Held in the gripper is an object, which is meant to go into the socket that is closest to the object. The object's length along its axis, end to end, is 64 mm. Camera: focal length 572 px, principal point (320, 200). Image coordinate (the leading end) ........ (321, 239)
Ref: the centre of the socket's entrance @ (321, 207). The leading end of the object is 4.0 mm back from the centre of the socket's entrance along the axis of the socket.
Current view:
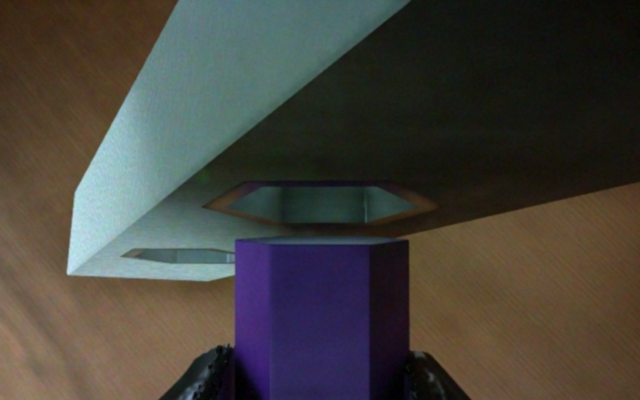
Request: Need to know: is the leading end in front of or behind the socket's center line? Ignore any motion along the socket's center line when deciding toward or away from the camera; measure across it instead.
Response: Behind
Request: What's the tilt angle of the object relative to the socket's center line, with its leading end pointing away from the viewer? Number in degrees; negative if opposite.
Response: -12
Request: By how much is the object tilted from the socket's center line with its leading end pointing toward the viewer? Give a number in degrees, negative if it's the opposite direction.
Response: 12
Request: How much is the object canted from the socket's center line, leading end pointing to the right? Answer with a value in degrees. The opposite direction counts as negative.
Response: 0
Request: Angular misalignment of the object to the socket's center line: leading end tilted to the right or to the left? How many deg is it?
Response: 0 degrees
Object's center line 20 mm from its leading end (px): (321, 361)
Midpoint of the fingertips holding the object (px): (323, 374)
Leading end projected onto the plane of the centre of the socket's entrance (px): (321, 215)
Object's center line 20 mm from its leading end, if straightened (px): (321, 366)
